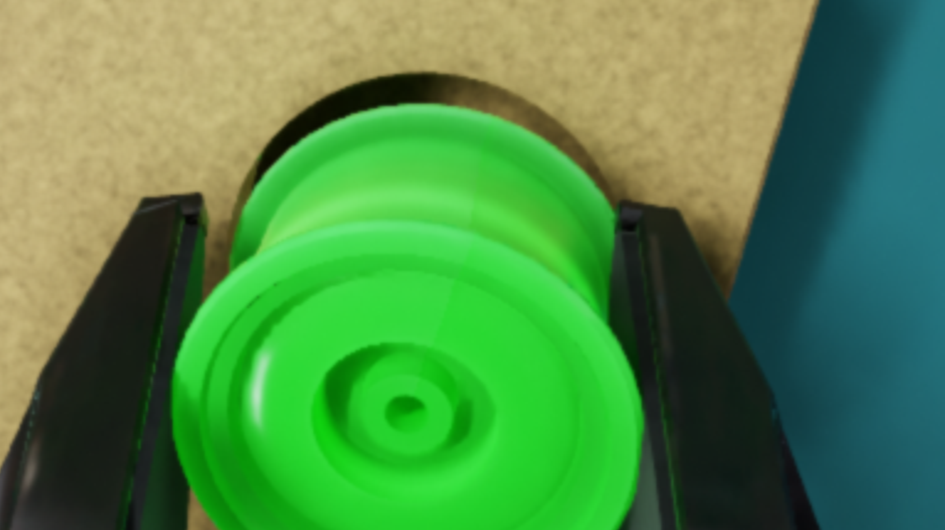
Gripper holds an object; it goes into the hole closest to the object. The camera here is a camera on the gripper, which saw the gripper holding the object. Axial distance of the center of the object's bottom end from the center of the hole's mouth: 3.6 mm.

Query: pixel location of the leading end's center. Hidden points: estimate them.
(431, 287)
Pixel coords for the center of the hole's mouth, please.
(425, 269)
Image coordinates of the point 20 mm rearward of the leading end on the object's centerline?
(403, 431)
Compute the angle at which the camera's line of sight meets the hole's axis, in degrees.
20 deg
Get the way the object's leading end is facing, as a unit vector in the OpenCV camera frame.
[0.13, -0.35, 0.93]
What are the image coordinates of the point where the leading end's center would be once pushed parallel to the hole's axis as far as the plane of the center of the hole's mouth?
(433, 273)
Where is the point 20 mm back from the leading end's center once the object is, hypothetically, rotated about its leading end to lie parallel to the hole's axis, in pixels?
(416, 387)
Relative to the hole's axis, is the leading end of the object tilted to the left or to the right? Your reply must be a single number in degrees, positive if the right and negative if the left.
1
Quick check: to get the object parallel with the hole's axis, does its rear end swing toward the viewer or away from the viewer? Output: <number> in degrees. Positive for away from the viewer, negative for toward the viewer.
-11
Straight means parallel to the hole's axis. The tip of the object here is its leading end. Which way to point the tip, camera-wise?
Away from the camera.
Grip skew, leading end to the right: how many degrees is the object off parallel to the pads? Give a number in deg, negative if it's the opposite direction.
5
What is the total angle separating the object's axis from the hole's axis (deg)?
11 deg
